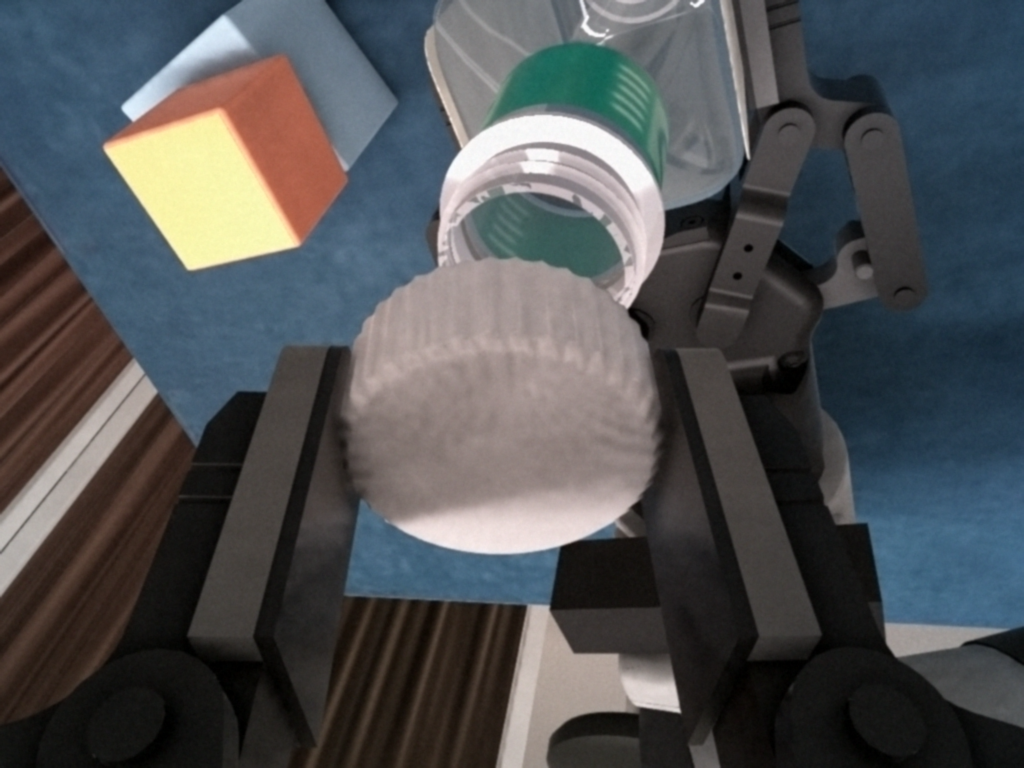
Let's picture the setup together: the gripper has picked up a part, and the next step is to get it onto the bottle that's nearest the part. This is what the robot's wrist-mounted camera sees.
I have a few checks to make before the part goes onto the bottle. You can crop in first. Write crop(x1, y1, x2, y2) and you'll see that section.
crop(290, 10, 840, 560)
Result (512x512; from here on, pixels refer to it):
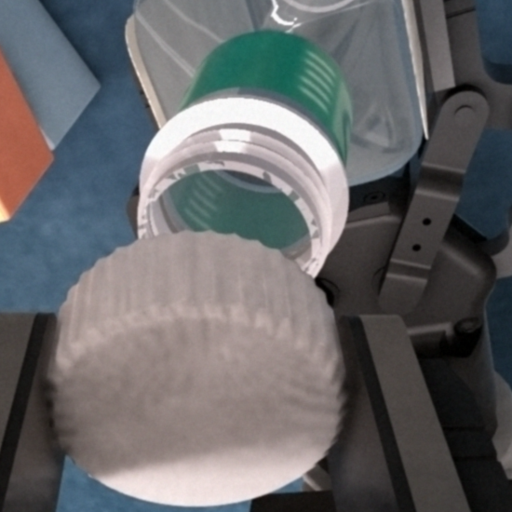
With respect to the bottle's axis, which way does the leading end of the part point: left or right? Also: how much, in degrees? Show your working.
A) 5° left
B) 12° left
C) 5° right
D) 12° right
Leading end at (196, 344)
10 mm back along its center line: (196, 400)
If it were straight, that would be at (180, 399)
The difference has a component of 16.0 px right
At about 8.17 px/mm, that's 16.0 / 8.17 = 2.0 mm
Its rear end leans asin(2.0 / 10) = 12° that way, so its leading end points left
Answer: B
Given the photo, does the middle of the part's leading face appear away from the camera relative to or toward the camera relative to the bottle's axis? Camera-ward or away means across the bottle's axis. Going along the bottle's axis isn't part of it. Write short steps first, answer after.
Leading end at (196, 344), bottle at (227, 246)
Gap along the axis ≈ 26.9 mm
Pushed straight on, it lands at (229, 233)
Its miss has a component of 12.9 px toward the camera
Scale that way ≈ 5.12 px/mm
Offset = 12.9 / 5.12 = 2.5 mm
Answer: Toward
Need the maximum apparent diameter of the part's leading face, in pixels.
280 px
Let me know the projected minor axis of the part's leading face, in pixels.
206 px
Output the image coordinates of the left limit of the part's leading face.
(56, 322)
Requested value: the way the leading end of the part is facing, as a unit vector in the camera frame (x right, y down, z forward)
[-0.01, -0.68, 0.73]
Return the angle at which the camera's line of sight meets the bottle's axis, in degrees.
36°
